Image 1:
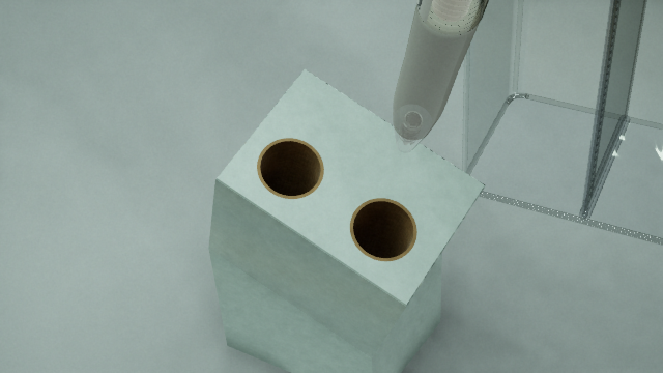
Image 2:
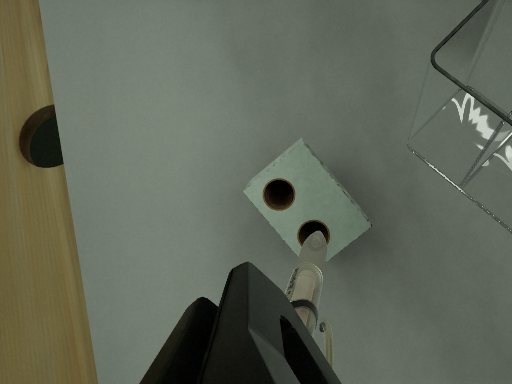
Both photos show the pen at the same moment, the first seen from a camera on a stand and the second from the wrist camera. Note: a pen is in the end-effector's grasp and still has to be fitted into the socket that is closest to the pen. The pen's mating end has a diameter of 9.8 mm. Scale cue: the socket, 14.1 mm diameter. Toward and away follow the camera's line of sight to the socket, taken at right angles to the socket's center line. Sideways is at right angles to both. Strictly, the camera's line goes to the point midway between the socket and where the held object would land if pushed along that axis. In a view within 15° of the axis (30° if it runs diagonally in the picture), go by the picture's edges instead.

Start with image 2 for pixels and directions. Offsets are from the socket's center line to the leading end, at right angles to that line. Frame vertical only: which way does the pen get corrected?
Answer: Toward the bottom

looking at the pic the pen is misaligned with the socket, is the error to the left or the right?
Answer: to the right

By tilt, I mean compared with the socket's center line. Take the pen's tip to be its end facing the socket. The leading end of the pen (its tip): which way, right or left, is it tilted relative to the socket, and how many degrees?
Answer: Right, 6°

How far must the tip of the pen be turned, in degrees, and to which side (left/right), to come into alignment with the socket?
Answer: 6 degrees, left

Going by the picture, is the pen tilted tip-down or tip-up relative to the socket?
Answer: tip-up

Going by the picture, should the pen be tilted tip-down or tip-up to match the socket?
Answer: tip-down
